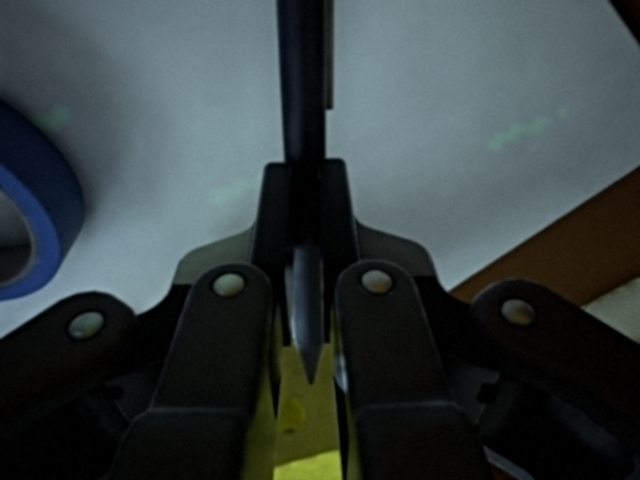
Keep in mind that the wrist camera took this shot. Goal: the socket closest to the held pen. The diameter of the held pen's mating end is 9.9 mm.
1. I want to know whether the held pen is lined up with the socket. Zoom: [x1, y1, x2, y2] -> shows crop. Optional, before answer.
[210, 270, 420, 480]
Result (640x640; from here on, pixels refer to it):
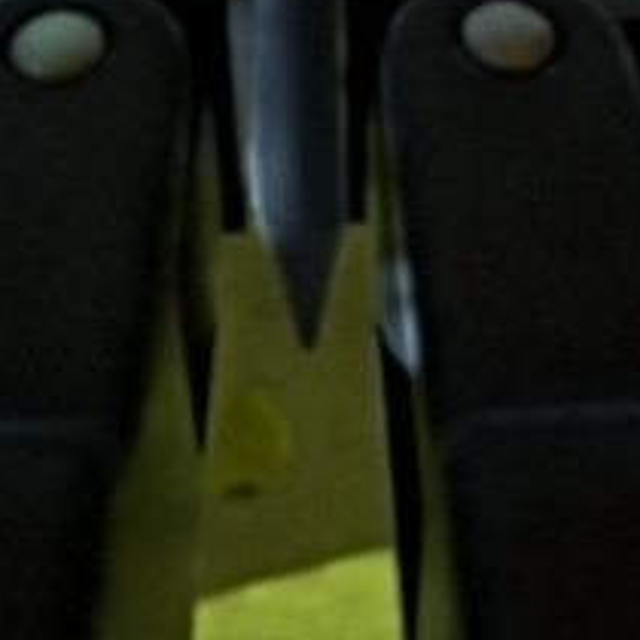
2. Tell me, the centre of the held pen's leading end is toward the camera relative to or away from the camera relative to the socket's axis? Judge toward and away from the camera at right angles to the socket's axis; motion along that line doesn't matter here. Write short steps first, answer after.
Leading end at [308, 340], socket at [234, 441]
Gap along the axis ≈ 19.3 mm
Pushed straight in, it lands at [310, 424]
Its miss has a component of 9.3 px away from the camera
Scale that way ≈ 8.58 px/mm
Offset = 9.3 / 8.58 = 1.1 mm
Final answer: Away
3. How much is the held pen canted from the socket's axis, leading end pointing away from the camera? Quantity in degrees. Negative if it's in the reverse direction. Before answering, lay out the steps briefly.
Leading end at [308, 340]
30 mm back along its center line: [302, 112]
If it were straight, that would be at [304, 171]
The difference has a component of 64.6 px away from the camera
At about 9.01 px/mm, that's 64.6 / 9.01 = 7.2 mm
Its rear end leans asin(7.2 / 30) = 14° that way, so its leading end points toward the camera
Final answer: -14
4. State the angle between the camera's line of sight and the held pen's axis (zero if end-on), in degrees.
42
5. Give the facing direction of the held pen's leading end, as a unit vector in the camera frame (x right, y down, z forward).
[0.01, 0.87, 0.49]
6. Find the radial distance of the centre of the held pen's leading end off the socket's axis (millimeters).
8.9
